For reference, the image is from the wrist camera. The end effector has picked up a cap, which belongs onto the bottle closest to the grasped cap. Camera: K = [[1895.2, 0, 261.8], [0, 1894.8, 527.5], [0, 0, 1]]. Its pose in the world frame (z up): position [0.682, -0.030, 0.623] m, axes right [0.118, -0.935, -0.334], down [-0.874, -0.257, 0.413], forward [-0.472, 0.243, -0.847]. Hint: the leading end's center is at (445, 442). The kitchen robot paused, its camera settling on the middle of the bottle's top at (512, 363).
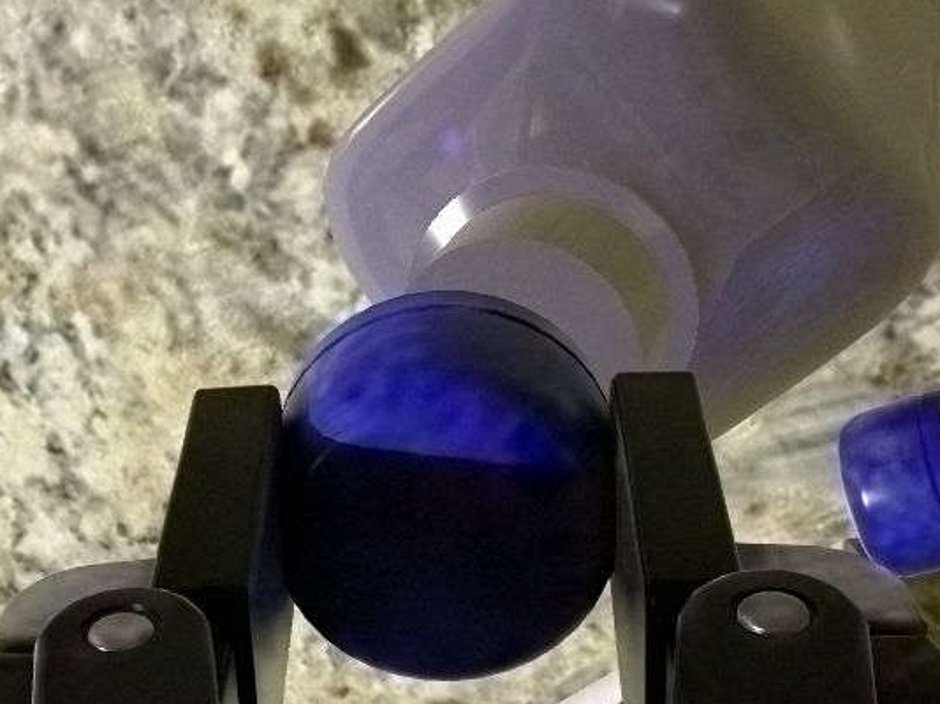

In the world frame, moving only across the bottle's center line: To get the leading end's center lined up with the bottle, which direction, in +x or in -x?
+x

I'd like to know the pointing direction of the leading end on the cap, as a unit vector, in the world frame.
[0.05, 0.26, -0.97]

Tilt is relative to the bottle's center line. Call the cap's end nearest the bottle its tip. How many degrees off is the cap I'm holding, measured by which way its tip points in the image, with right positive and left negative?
-14°

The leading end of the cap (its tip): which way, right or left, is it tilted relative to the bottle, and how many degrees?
Left, 14°

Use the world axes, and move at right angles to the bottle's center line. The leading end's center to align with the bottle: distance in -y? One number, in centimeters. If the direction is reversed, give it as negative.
0.2

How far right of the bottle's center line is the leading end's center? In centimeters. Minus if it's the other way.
-0.2

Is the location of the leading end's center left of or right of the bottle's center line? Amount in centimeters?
0.2 cm left

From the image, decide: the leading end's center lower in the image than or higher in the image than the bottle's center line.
lower

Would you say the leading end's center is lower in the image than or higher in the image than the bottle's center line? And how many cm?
0.1 cm lower

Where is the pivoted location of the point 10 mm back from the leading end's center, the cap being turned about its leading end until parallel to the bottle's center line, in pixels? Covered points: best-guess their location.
(416, 485)

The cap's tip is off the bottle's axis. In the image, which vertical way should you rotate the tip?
Down

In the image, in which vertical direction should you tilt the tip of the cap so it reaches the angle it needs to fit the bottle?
Down

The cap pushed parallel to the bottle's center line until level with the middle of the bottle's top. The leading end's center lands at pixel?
(492, 371)

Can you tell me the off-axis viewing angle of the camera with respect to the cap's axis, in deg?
28

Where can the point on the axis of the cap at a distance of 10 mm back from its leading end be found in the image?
(444, 496)

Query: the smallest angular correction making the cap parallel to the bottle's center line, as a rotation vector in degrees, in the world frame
[-15, 3, 0]

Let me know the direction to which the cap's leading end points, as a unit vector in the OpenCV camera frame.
[0.09, -0.51, 0.86]

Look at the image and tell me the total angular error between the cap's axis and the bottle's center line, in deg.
15
